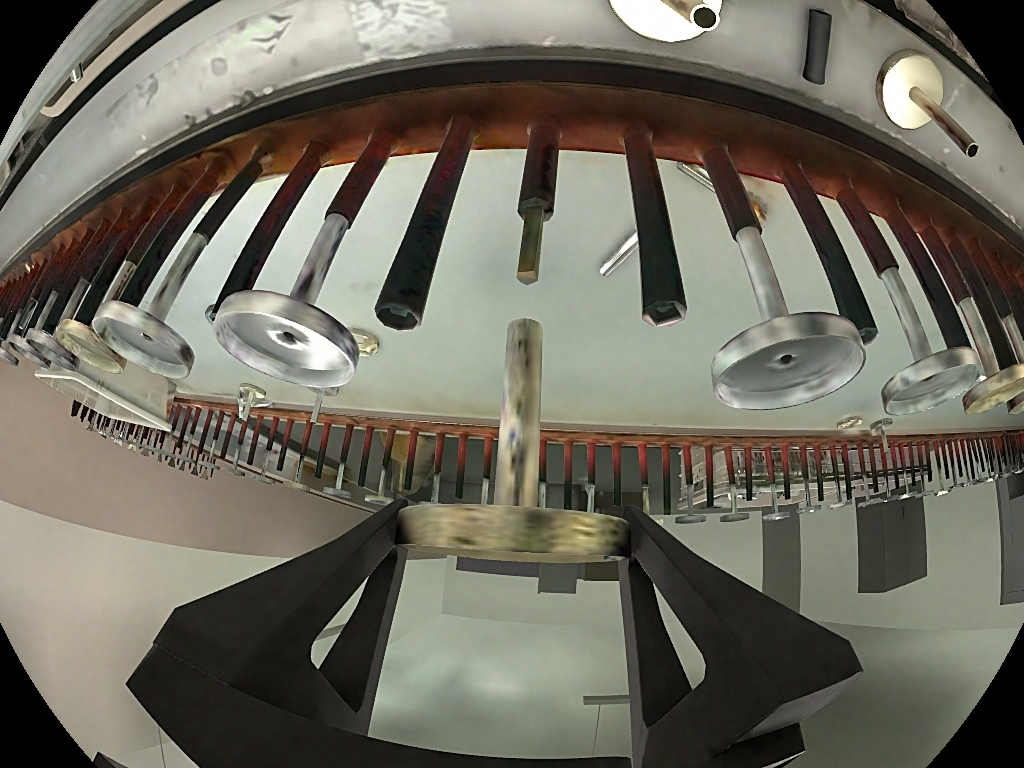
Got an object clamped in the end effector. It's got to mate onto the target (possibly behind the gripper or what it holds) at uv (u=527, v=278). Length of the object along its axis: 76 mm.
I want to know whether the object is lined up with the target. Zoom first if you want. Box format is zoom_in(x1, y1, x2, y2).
zoom_in(440, 220, 630, 410)
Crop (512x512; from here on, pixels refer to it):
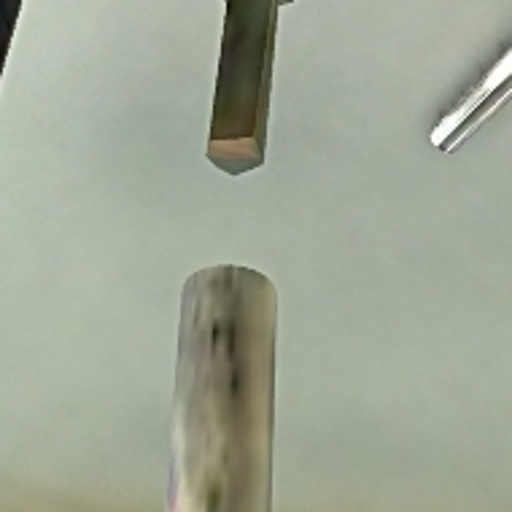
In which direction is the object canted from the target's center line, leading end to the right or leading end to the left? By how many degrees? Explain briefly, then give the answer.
Leading end at (229, 293)
20 mm back along its center line: (222, 428)
If it were straight, that would be at (218, 432)
The difference has a component of 3.1 px to the right
At about 8.27 px/mm, that's 3.1 / 8.27 = 0.4 mm
Its rear end leans asin(0.4 / 20) = 1° that way, so its leading end points to the left
Answer: 1 deg left
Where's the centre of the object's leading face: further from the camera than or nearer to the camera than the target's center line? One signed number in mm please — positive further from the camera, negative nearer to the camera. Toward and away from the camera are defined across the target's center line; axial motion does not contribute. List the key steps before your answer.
Leading end at (229, 293), target at (235, 158)
Gap along the axis ≈ 21.5 mm
Pushed straight on, it lands at (238, 166)
Its miss has a component of 8.1 px further from the camera
Scale that way ≈ 4.49 px/mm
Offset = 8.1 / 4.49 = 1.8 mm
Answer: 1.8
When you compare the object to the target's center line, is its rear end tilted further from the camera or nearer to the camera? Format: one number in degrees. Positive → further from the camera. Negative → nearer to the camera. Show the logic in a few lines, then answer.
Leading end at (229, 293)
20 mm back along its center line: (222, 428)
If it were straight, that would be at (218, 432)
The difference has a component of 4.3 px nearer to the camera
At about 3.48 px/mm, that's 4.3 / 3.48 = 1.2 mm
Its rear end leans asin(1.2 / 20) = 3° that way, so its leading end points further from the camera
Answer: -3
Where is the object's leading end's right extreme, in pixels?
(276, 296)
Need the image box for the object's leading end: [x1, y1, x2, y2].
[181, 265, 276, 320]
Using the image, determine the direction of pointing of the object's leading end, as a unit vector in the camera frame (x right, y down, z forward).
[0.06, -0.88, 0.47]
